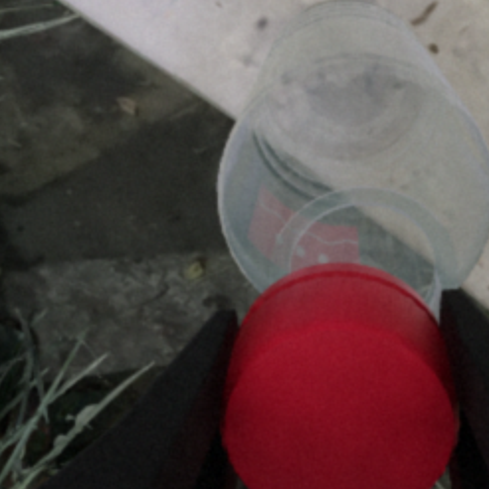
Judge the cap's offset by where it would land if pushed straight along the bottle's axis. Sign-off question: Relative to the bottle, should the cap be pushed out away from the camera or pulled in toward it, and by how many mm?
In toward the camera, 3.5 mm

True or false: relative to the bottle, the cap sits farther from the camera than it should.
True

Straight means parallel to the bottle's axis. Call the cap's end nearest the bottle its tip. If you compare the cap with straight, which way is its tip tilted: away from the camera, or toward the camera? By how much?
Away from the camera, 2.0 degrees

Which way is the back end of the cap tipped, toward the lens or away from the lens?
Toward the lens

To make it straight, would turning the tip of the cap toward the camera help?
Yes

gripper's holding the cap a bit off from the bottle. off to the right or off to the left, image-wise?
to the left
